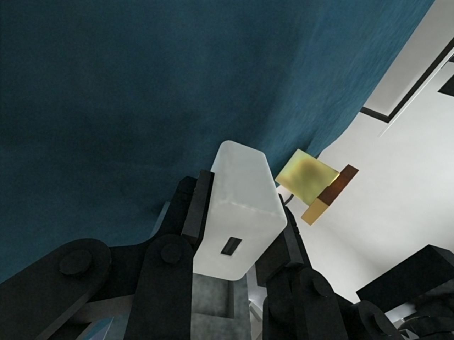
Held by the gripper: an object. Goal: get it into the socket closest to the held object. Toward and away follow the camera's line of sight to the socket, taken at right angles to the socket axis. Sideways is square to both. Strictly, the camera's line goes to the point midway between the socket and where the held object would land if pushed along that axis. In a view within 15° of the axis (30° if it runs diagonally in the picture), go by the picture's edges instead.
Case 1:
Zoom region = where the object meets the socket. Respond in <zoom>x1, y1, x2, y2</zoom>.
<zoom>100, 60, 380, 340</zoom>
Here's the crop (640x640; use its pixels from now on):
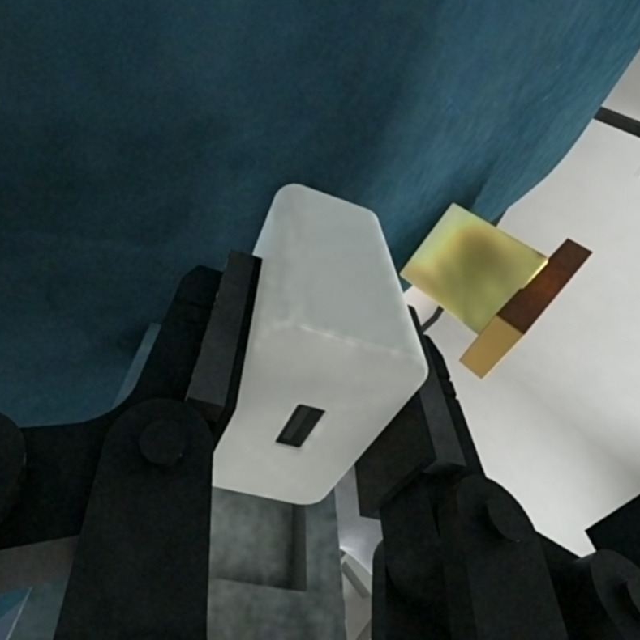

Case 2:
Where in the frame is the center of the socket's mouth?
[250, 462]

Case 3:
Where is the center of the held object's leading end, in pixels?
[263, 397]

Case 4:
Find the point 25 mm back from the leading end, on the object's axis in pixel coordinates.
[298, 333]

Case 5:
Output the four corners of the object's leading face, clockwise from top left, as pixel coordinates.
[231, 319], [307, 341], [309, 508], [196, 484]

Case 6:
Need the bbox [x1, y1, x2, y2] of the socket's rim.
[166, 372, 307, 592]

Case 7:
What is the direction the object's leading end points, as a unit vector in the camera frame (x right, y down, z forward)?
[-0.35, 0.78, 0.52]

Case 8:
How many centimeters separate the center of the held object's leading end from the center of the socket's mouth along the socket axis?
1.9 cm

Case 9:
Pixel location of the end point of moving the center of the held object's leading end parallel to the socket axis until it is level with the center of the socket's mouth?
[243, 437]

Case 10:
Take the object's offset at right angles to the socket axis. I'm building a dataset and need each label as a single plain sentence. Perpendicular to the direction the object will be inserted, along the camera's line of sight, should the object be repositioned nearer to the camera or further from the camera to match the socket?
It should be repositioned nearer to the camera.

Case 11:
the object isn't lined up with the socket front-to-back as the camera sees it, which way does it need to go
forward, toward the camera

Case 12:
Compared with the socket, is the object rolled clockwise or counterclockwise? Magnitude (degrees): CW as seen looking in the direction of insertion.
0°

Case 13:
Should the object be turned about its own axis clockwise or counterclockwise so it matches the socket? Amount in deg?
0°

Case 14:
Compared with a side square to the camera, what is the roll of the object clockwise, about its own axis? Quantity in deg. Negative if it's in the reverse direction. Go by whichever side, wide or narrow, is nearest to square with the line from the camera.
-19

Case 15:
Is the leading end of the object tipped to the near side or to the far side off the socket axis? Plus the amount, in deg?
1° to the far side

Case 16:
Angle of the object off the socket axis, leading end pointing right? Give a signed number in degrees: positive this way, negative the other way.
-1
